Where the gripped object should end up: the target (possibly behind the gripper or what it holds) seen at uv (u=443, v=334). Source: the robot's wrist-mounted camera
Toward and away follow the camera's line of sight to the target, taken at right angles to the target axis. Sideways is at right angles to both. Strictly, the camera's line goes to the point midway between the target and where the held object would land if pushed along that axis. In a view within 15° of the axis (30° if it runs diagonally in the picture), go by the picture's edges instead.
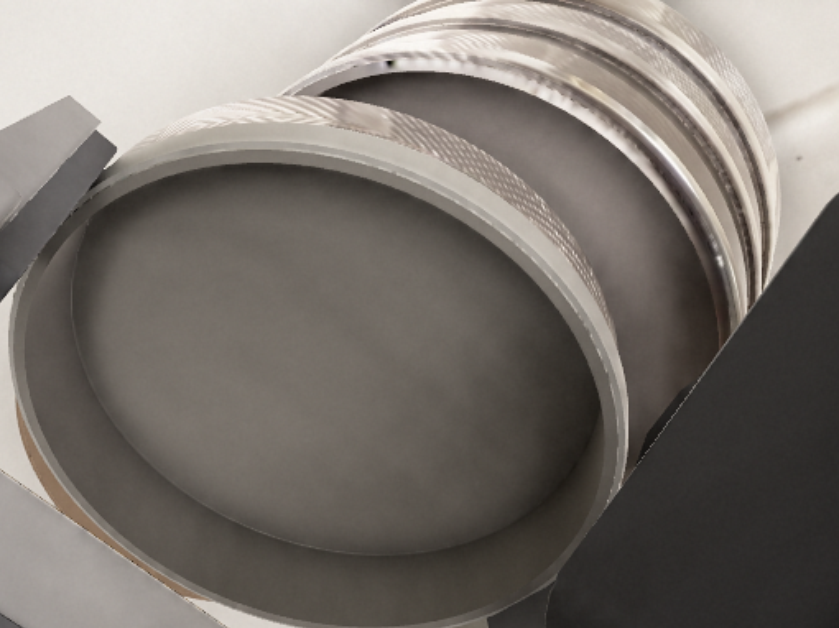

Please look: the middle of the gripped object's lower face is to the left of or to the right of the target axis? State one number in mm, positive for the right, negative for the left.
-9
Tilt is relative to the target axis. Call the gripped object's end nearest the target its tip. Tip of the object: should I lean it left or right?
Right.
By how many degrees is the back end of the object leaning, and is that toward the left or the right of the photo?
13°, toward the right.
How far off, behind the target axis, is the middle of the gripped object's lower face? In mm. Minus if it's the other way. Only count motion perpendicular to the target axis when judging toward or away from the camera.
6
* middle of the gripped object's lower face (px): (329, 361)
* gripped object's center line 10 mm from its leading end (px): (310, 415)
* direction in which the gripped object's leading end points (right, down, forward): [0.21, -0.62, 0.76]
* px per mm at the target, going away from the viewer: 6.7
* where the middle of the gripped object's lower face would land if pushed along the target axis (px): (365, 319)
